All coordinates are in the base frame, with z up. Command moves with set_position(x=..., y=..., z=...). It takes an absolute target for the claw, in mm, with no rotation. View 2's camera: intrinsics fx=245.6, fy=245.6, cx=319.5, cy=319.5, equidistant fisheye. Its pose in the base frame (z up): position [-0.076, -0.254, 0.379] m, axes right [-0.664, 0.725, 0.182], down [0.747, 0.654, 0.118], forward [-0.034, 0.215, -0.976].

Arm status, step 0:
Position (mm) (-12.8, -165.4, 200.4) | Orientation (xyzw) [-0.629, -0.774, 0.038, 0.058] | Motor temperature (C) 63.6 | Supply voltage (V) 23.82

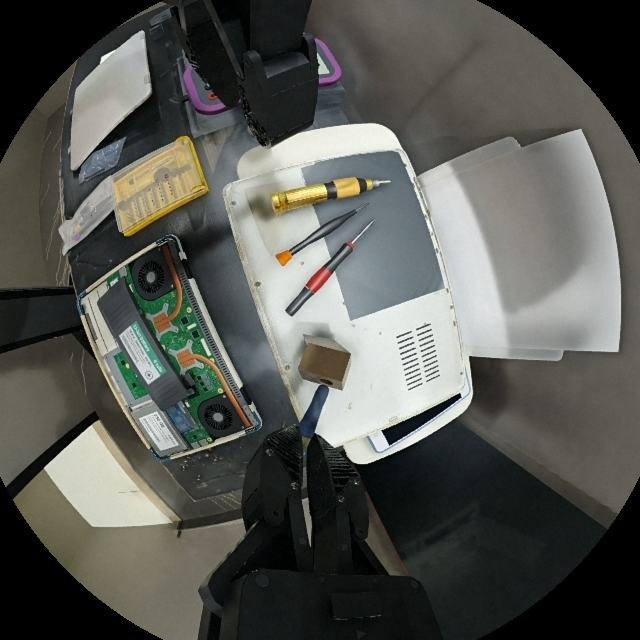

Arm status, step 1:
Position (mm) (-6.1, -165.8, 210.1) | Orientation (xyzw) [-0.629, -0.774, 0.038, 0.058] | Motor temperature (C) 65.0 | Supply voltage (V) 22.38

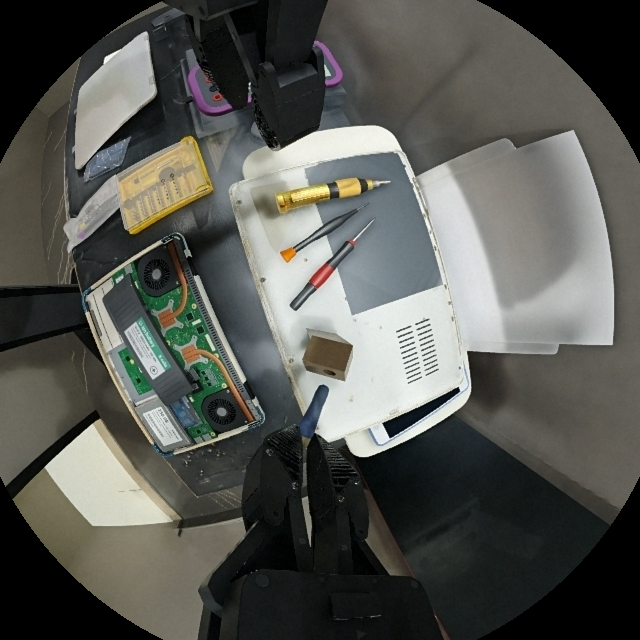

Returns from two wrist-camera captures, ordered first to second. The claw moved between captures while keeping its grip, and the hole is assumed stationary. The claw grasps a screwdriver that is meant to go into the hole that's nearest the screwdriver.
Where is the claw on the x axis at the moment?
-6.1 mm

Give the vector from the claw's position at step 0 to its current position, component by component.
(6.7, -0.4, 9.7)
